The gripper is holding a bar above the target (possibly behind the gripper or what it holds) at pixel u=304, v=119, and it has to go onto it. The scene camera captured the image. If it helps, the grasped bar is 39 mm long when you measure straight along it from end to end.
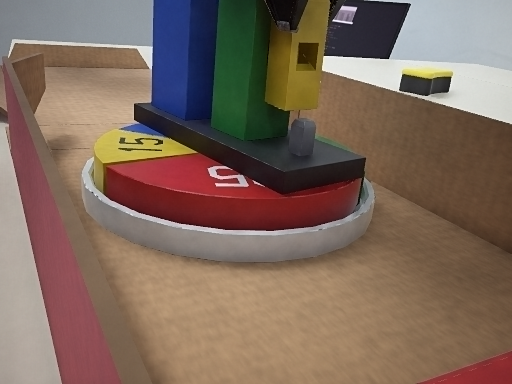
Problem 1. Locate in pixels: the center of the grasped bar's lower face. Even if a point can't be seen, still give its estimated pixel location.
(290, 105)
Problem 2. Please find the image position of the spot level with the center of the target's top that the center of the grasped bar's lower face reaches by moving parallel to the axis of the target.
(289, 113)
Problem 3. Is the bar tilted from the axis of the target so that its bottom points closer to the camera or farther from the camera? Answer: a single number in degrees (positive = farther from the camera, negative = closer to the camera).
+2
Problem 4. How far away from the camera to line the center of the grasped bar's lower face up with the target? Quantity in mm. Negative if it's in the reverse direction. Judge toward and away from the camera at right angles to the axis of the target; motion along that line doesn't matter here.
-8
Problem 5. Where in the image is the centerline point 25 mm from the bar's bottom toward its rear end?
(297, 33)
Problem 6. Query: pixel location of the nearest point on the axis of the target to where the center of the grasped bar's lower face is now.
(305, 111)
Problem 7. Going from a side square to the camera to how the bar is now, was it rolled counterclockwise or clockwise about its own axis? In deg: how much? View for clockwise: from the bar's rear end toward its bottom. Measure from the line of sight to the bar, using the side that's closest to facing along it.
Counterclockwise, 34 degrees
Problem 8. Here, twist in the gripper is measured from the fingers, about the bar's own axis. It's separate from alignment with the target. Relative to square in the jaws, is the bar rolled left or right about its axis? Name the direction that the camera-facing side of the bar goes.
Left
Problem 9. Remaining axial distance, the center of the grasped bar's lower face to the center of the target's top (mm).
3 mm
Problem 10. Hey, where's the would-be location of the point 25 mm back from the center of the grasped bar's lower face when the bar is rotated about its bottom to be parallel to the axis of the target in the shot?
(299, 33)
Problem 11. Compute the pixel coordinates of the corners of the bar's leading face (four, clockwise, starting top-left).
(264, 102), (296, 100), (317, 109), (284, 111)
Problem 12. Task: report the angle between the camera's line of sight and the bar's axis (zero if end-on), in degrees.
78 degrees
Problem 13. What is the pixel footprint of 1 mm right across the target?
2.9
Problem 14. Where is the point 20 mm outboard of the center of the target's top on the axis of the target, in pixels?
(312, 60)
